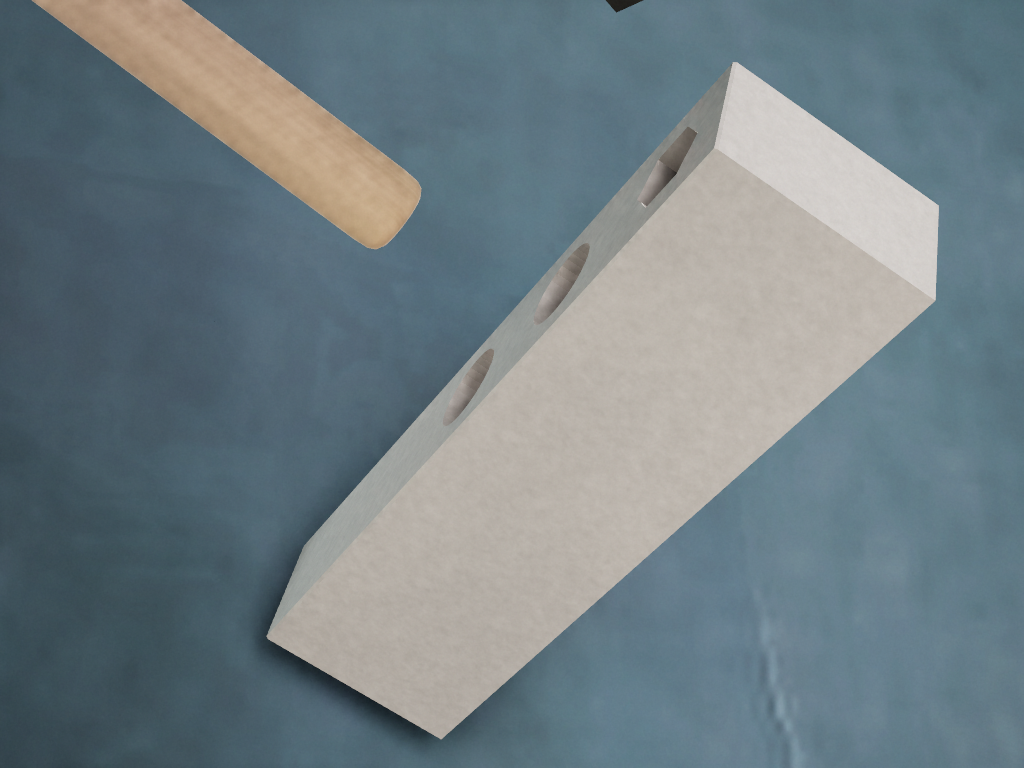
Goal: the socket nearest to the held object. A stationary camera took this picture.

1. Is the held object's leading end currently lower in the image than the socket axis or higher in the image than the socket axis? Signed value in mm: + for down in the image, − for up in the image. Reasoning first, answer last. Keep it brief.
Leading end at (401, 221), socket at (561, 283)
Gap along the axis ≈ 29.7 mm
Pushed straight in, it lands at (542, 312)
Its miss has a component of 34.5 px down in the image
Scale that way ≈ 5.69 px/mm
Offset = 34.5 / 5.69 = 6.1 mm
Answer: 6.1
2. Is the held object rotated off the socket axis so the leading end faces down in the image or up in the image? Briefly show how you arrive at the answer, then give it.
Leading end at (401, 221)
50 mm back along its center line: (160, 41)
If it were straight, that would be at (150, 57)
The difference has a component of 19.1 px up in the image
At about 6.03 px/mm, that's 19.1 / 6.03 = 3.2 mm
Its rear end leans asin(3.2 / 50) = 4° that way, so its leading end points down in the image
Answer: Down
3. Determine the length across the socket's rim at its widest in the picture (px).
97 px
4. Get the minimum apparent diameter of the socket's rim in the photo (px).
21 px
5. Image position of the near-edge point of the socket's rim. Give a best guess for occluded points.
(570, 289)
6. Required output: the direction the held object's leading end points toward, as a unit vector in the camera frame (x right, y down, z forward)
[0.78, 0.57, 0.25]
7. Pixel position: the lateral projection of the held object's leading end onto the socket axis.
(420, 191)
